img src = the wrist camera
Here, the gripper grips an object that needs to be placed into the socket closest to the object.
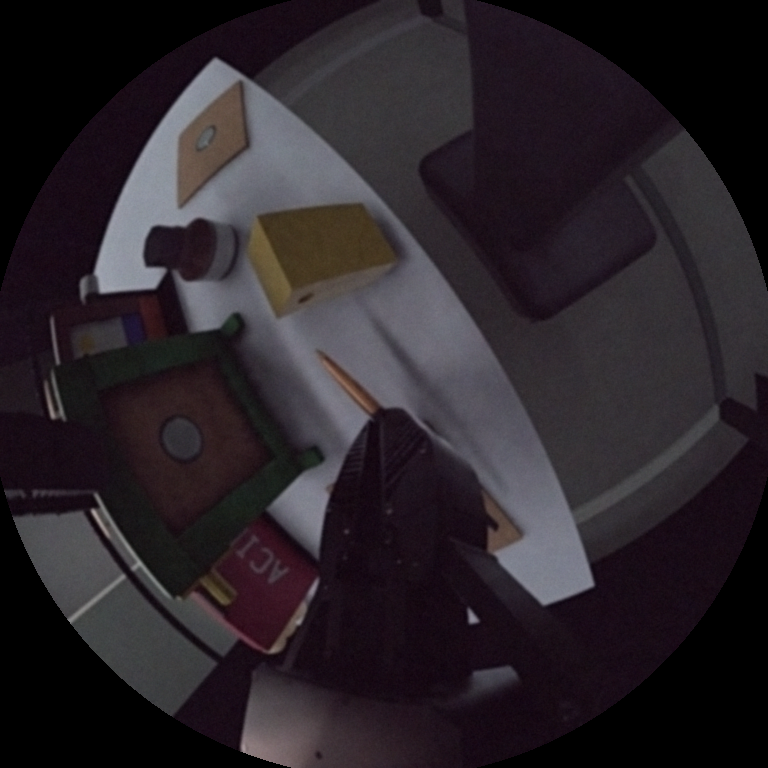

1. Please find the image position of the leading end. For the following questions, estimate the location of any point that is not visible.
[315, 349]

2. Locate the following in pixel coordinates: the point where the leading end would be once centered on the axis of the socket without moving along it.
[327, 340]

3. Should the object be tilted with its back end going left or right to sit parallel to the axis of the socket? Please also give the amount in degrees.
16° left

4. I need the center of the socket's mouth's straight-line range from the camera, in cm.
12.9 cm

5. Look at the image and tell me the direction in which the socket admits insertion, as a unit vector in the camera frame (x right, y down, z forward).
[-0.47, -0.88, -0.10]

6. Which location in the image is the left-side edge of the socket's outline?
[297, 302]

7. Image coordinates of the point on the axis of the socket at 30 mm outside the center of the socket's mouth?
[335, 355]

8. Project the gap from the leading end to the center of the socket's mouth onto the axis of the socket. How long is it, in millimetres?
22.5 mm

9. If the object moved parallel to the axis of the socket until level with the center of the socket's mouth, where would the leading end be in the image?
[294, 309]

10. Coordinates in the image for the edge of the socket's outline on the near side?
[304, 295]

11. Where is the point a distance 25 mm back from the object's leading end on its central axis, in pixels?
[351, 387]

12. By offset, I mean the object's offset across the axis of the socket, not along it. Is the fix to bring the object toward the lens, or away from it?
Toward the lens, 7.3 mm.

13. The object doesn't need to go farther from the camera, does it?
No, it doesn't.

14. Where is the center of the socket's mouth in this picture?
[305, 298]

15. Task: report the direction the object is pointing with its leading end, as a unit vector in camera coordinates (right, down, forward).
[-0.69, -0.71, -0.13]
